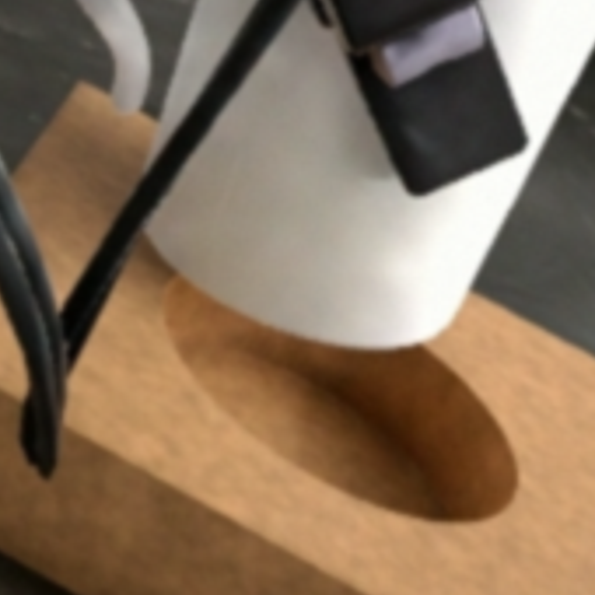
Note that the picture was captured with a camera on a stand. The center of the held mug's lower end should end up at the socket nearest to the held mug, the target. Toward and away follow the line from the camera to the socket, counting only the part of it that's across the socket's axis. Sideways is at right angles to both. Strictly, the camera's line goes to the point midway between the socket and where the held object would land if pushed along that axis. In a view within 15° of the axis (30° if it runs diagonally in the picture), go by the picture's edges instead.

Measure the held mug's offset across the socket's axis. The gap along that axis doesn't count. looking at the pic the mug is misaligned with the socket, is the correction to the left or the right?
to the right
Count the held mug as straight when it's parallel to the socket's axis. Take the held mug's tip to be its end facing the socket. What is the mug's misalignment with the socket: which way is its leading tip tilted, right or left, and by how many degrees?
Right, 8 degrees
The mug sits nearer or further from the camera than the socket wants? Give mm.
Further, 28.0 mm.
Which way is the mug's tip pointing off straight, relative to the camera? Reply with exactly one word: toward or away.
away
